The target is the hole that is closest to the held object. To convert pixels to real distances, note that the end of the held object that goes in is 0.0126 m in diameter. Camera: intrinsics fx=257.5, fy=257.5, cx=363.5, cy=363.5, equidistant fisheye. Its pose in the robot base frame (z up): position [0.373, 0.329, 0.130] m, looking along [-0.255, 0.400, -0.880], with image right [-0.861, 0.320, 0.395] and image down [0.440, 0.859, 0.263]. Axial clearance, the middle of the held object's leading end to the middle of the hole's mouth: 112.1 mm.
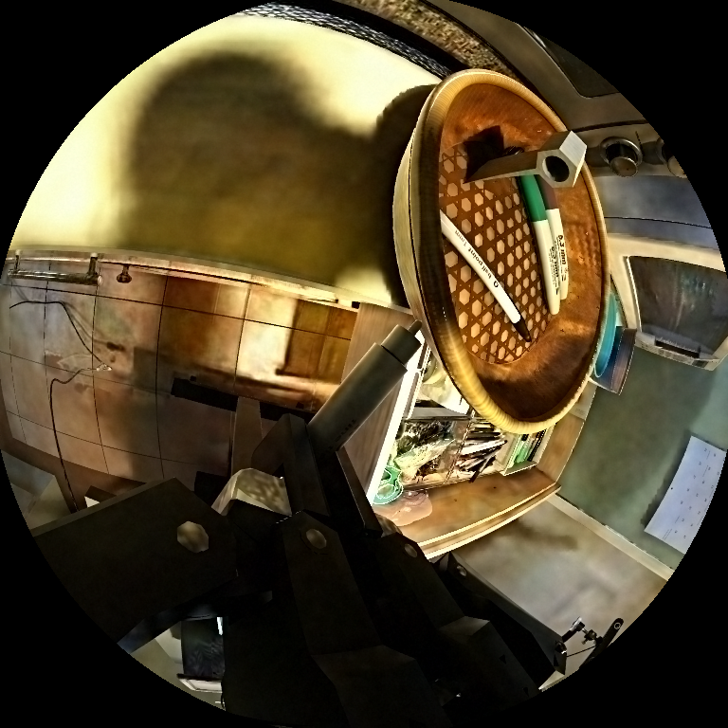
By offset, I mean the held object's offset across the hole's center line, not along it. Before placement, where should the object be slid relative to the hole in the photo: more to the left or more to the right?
It should be slid more to the right.
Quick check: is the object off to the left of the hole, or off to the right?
It's off to the left.
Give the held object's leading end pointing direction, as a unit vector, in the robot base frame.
[-0.89, -0.45, 0.08]
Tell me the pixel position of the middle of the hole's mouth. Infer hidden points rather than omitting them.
(555, 169)
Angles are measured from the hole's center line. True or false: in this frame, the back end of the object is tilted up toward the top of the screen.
False
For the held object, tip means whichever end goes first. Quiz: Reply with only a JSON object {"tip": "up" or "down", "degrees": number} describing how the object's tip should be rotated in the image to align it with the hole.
{"tip": "down", "degrees": 5}
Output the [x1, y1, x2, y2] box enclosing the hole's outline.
[542, 155, 569, 181]
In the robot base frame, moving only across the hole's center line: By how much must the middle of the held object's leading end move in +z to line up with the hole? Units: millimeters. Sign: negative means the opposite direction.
7
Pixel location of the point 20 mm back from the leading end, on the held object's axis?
(375, 374)
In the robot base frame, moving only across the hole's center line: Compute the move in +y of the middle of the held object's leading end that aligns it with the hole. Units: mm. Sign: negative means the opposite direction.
3
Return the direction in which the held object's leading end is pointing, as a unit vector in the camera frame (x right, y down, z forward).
[0.65, -0.76, -0.03]
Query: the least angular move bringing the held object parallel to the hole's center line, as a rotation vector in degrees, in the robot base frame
[2, -4, -2]
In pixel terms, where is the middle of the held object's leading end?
(421, 321)
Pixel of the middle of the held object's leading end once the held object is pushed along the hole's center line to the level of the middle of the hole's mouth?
(541, 165)
